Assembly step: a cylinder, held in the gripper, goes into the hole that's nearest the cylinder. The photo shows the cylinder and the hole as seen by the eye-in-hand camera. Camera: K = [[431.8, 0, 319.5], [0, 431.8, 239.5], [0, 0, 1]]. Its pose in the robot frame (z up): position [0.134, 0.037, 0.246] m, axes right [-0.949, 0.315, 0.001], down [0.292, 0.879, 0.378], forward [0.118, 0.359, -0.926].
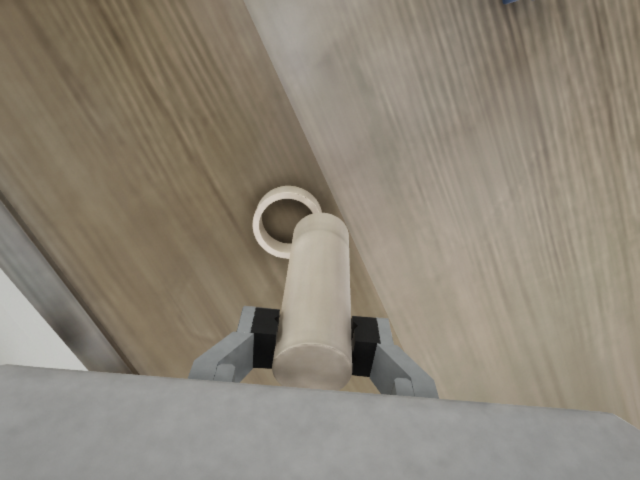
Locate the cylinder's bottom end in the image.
[320, 235]
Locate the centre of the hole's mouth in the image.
[287, 226]
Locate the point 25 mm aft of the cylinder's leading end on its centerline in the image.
[319, 264]
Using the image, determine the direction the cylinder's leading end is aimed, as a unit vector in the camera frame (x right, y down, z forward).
[0.03, -0.56, 0.83]
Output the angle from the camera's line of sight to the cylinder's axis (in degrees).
34
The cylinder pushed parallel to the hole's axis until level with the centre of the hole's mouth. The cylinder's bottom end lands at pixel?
[320, 223]
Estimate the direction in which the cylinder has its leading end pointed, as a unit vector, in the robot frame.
[-0.10, -0.19, -0.98]
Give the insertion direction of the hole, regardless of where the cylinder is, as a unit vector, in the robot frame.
[0.00, 0.00, -1.00]
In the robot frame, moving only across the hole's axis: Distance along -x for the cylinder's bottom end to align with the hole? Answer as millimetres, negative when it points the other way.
-19
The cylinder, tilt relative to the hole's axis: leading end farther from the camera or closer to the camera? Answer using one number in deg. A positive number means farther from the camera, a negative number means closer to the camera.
-12
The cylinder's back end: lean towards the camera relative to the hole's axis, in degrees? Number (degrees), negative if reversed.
-12
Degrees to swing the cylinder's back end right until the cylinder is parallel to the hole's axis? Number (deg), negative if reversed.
1
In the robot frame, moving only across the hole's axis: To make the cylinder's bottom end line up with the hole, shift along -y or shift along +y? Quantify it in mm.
5 mm -y
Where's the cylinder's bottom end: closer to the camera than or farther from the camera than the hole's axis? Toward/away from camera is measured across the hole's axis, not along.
closer
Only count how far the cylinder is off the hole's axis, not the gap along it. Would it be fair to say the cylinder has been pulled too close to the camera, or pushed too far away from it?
pulled
